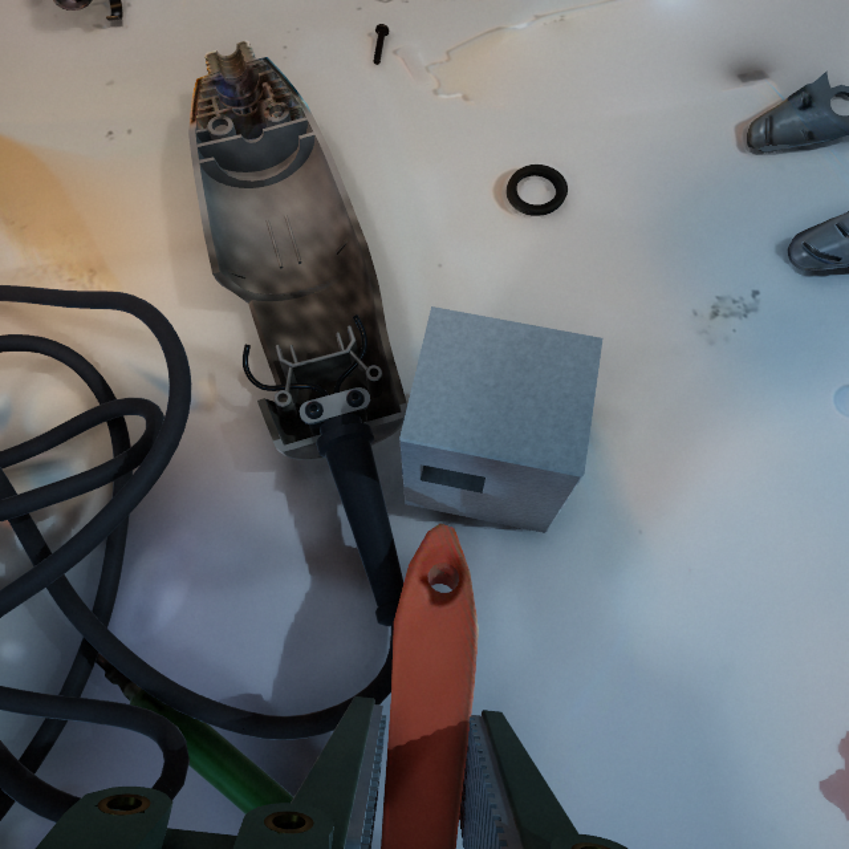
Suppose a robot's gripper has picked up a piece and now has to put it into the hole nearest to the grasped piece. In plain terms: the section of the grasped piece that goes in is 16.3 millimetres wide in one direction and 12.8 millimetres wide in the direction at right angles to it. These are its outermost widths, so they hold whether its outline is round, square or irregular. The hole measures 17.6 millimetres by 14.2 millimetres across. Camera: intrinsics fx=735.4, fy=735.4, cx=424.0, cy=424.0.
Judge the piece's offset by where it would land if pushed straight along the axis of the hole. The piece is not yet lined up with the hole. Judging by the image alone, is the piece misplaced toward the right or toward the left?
Toward the right

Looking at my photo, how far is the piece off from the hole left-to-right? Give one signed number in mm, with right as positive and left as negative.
+0.8 mm

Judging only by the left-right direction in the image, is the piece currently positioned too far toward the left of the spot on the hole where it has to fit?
No

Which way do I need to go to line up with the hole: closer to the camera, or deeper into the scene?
Closer to the camera.

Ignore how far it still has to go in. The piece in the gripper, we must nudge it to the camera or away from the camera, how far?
To the camera, 3.3 mm.

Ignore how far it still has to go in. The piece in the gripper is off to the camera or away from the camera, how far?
Away from the camera, 3.3 mm.

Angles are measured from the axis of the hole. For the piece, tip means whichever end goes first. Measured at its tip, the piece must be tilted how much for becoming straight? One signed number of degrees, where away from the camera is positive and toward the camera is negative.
-15°

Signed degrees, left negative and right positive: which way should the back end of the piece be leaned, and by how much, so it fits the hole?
-4°

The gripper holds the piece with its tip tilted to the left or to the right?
The tip is tilted to the left.
